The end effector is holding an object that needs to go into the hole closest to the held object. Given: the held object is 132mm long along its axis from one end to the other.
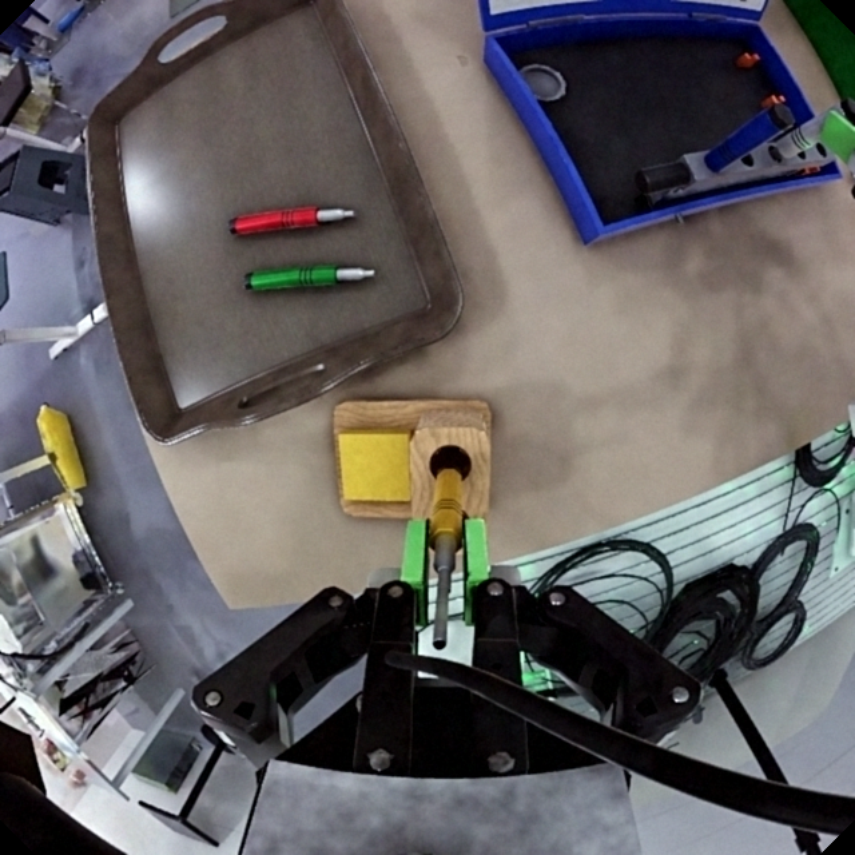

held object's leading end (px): (449, 474)
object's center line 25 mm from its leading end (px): (448, 492)
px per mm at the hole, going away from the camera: 1.7
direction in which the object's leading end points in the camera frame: [0.07, -0.24, 0.97]
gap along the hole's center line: 6.5 mm
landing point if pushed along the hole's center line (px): (449, 471)
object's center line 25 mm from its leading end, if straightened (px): (448, 491)

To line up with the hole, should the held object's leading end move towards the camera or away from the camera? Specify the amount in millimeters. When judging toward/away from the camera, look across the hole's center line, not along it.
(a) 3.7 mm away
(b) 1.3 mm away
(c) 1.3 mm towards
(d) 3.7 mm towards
d

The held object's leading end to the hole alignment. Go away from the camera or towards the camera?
towards

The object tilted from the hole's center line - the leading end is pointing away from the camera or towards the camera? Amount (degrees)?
1 degree towards

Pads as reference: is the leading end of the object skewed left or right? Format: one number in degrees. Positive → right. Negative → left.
1
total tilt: 1 degree
